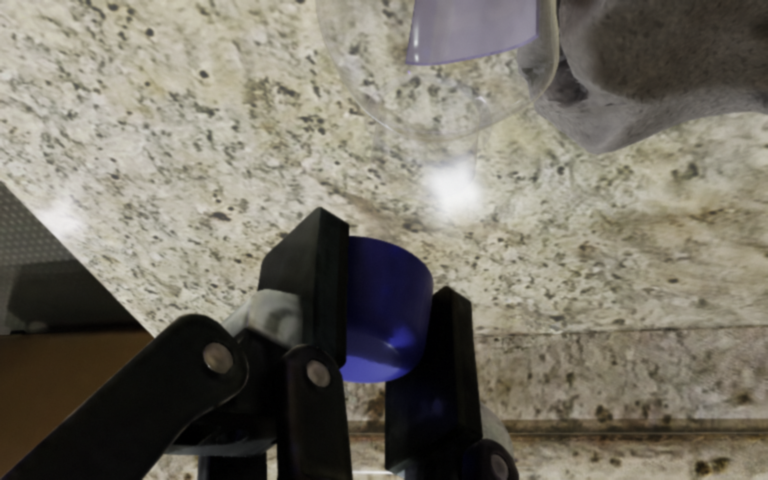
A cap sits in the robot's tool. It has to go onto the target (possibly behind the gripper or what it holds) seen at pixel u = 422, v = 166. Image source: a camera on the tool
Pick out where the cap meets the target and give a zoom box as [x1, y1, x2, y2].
[250, 20, 650, 420]
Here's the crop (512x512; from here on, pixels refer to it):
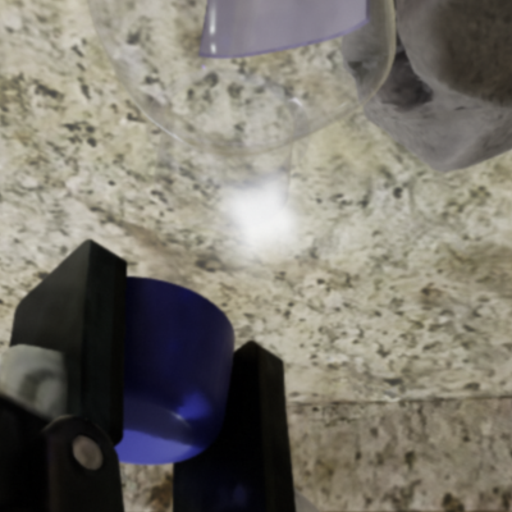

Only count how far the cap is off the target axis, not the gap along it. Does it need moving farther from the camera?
No.

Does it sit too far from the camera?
Yes.
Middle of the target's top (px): (220, 187)
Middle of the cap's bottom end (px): (145, 329)
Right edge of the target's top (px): (289, 197)
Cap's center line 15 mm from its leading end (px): (132, 403)
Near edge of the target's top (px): (229, 139)
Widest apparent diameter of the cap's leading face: 180 px
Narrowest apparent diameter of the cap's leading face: 98 px
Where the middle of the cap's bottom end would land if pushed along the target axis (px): (167, 200)
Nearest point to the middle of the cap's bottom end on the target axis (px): (203, 318)
